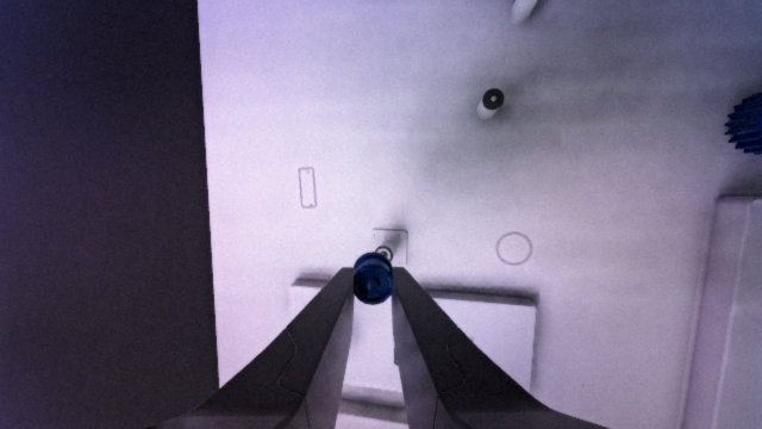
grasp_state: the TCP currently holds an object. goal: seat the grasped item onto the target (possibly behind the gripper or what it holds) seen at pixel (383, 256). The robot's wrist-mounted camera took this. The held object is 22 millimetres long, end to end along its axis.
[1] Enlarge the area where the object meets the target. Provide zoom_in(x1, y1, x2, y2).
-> zoom_in(310, 200, 430, 320)
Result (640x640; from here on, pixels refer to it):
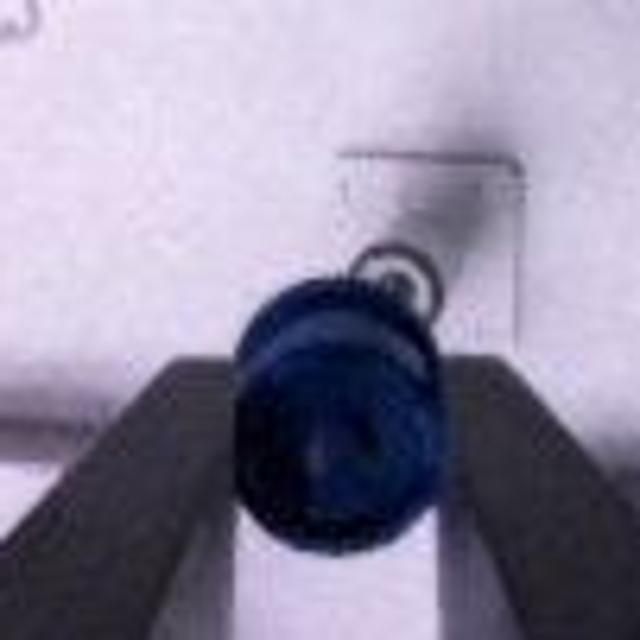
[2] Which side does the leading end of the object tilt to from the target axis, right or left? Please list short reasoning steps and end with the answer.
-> Leading end at (337, 376)
20 mm back along its center line: (336, 484)
If it were straight, that would be at (261, 483)
The difference has a component of 73.5 px right
At about 17.21 px/mm, that's 73.5 / 17.21 = 4.3 mm
Its back end leans asin(4.3 / 20) = 12° that way, so its leading end points left
Answer: Left
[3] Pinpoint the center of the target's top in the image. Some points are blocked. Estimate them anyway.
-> (391, 296)
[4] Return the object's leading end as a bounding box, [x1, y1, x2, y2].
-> [231, 272, 443, 478]
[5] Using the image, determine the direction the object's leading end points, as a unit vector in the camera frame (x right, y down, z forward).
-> [-0.03, -0.11, 0.99]
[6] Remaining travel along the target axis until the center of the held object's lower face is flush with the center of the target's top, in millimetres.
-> 19.8 mm
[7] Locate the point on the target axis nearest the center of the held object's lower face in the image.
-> (339, 369)
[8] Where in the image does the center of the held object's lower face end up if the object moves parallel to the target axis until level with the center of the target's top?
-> (389, 302)
